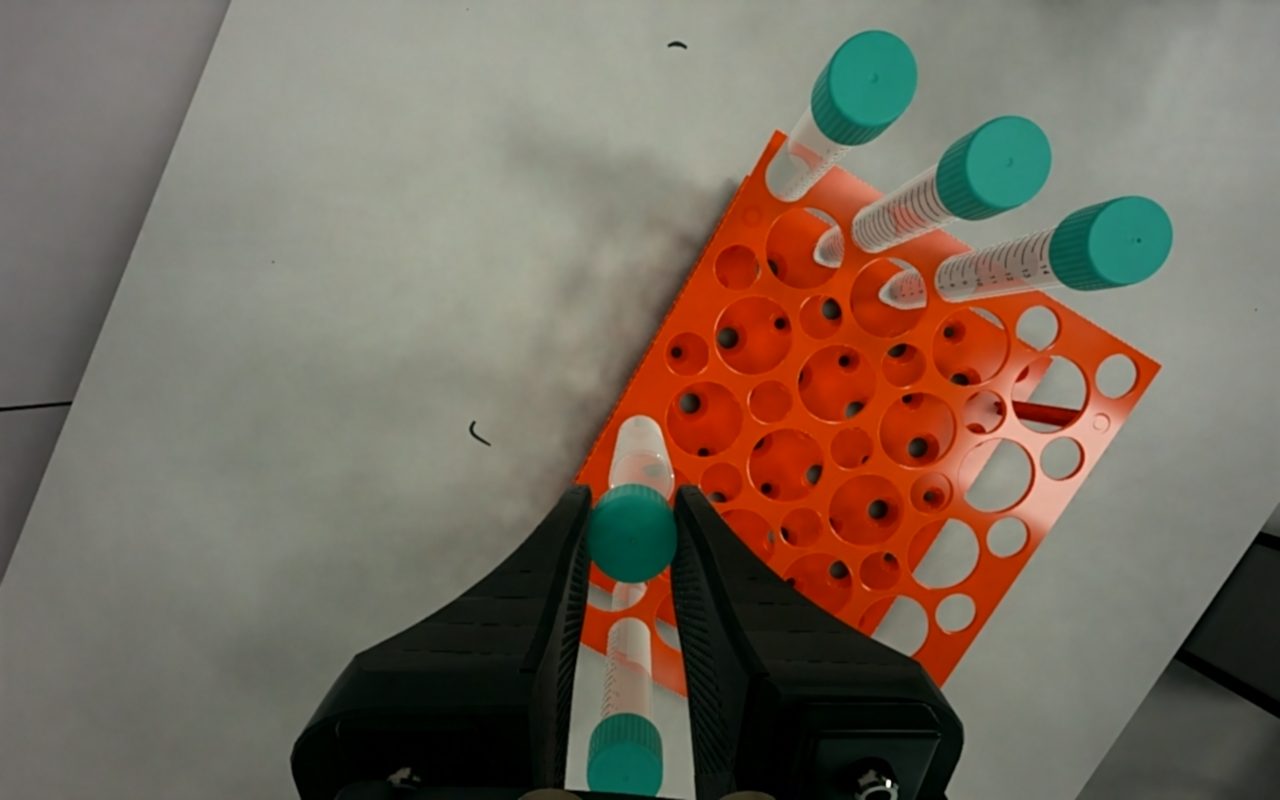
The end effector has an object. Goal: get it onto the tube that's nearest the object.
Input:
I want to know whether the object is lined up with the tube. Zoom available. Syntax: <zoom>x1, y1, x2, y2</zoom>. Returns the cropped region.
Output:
<zoom>490, 360, 740, 610</zoom>
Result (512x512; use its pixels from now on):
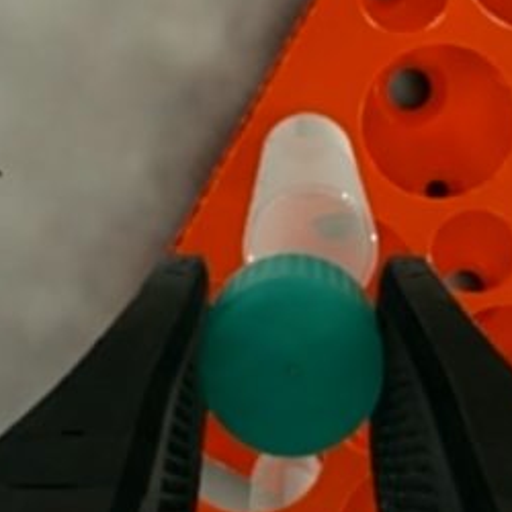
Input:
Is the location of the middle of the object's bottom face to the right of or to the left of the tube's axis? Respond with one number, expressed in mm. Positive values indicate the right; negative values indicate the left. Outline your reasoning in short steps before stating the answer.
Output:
Leading end at (292, 338), tube at (310, 249)
Gap along the axis ≈ 2.4 mm
Pushed straight on, it lands at (292, 331)
Its miss has a component of 17.6 px to the left
Scale that way ≈ 8.04 px/mm
Offset = 17.6 / 8.04 = 2.2 mm
Final answer: -2.2
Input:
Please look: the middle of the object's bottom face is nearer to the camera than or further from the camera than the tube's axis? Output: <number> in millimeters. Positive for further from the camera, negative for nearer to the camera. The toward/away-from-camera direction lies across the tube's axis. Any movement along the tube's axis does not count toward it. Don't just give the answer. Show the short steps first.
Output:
Leading end at (292, 338), tube at (310, 249)
Gap along the axis ≈ 2.4 mm
Pushed straight on, it lands at (292, 331)
Its miss has a component of 81.8 px further from the camera
Scale that way ≈ 7.79 px/mm
Offset = 81.8 / 7.79 = 10.5 mm
Final answer: 10.5
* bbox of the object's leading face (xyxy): [204, 252, 379, 423]
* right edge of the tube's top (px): (378, 249)
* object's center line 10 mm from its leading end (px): (291, 368)
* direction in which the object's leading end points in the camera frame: [-0.01, -0.07, 1.00]
